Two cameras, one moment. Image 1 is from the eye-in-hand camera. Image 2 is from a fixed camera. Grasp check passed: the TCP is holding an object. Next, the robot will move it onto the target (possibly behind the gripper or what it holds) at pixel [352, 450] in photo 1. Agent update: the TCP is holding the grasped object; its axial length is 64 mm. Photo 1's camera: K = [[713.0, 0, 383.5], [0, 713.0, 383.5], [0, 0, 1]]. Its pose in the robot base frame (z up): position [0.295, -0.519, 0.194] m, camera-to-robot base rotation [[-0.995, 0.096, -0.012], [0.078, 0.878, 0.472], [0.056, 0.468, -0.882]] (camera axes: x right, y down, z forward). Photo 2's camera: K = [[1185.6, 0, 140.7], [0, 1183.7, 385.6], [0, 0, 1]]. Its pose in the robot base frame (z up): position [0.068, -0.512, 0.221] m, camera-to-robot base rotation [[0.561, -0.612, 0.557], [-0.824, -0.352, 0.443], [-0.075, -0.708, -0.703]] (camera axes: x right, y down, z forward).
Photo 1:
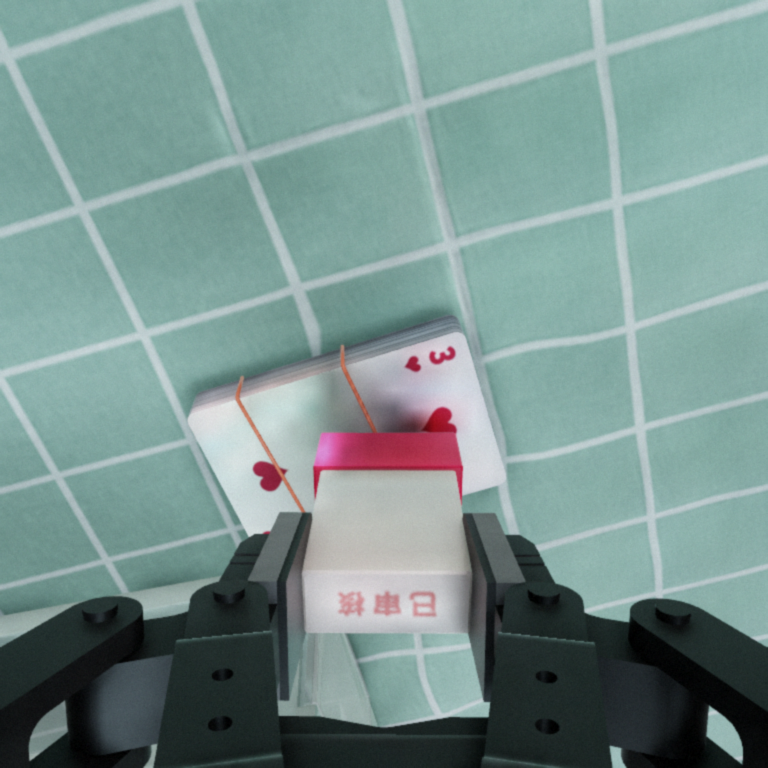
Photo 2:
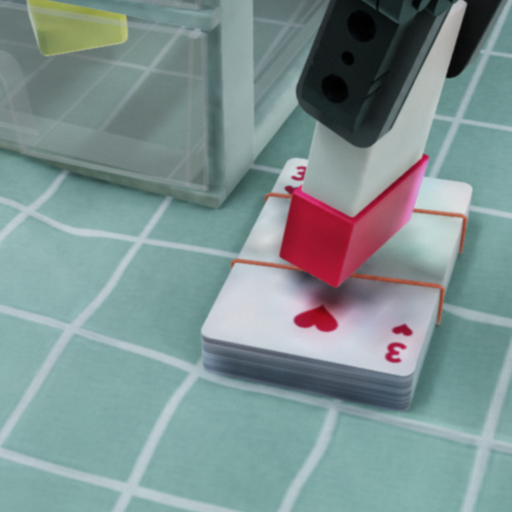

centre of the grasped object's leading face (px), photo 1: (388, 460)
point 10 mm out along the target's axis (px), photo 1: (353, 469)
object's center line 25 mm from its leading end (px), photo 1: (388, 505)
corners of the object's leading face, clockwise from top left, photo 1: (320, 431), (456, 432), (454, 488), (322, 488)
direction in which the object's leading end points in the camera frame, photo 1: [0.01, -0.34, 0.94]
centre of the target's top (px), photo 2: (344, 255)
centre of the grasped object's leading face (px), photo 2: (345, 238)
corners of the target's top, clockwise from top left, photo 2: (285, 155), (477, 183), (417, 379), (194, 335)
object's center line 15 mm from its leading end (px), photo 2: (357, 192)
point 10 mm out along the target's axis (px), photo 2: (345, 226)
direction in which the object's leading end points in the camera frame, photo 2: [-0.08, 0.68, 0.73]
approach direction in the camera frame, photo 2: [0.07, 0.71, 0.70]
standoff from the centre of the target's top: 15 mm
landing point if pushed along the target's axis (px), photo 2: (343, 282)
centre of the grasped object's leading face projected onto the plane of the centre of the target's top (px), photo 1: (385, 432)
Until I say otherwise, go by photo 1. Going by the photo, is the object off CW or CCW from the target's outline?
It's off 17.8° CW.
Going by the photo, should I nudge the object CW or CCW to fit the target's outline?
Nudge it 17.8° CCW.
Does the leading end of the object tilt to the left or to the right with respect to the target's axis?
right
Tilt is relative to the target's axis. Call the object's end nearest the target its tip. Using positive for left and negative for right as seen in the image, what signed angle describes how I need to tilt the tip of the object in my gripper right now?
3.4°
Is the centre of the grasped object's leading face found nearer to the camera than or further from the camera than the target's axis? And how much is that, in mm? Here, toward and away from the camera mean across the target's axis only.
5 mm nearer
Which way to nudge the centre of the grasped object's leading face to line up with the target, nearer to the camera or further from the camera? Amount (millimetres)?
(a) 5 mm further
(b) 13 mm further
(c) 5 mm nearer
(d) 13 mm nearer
a
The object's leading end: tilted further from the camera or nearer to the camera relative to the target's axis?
further
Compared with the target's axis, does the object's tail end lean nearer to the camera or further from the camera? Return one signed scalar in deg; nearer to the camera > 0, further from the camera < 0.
8.3
